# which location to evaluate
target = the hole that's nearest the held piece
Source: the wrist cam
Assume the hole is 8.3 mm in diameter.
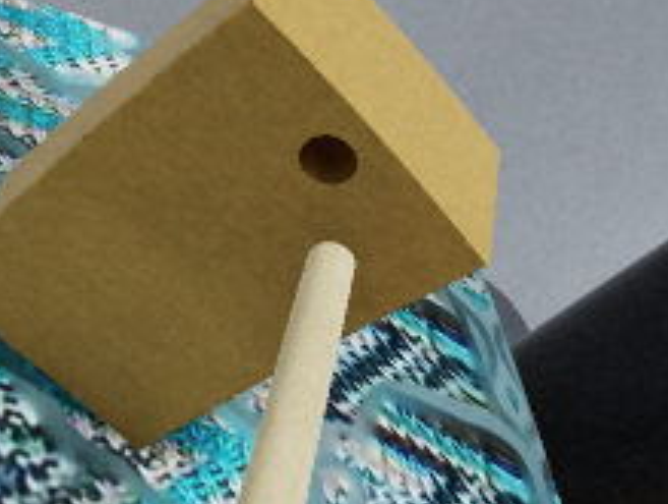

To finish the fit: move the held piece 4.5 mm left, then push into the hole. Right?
Not yet. Swing the held piece's tail end 3 degrees to the far side, pivoting on its leading end. Then make that move, and slide it straight in.
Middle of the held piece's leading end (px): (332, 258)
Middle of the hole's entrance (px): (328, 160)
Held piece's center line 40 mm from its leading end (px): (280, 464)
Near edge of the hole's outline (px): (335, 136)
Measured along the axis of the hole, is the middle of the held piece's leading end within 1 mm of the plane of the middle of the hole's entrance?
No
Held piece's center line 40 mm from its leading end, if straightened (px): (267, 475)
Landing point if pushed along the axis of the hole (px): (358, 169)
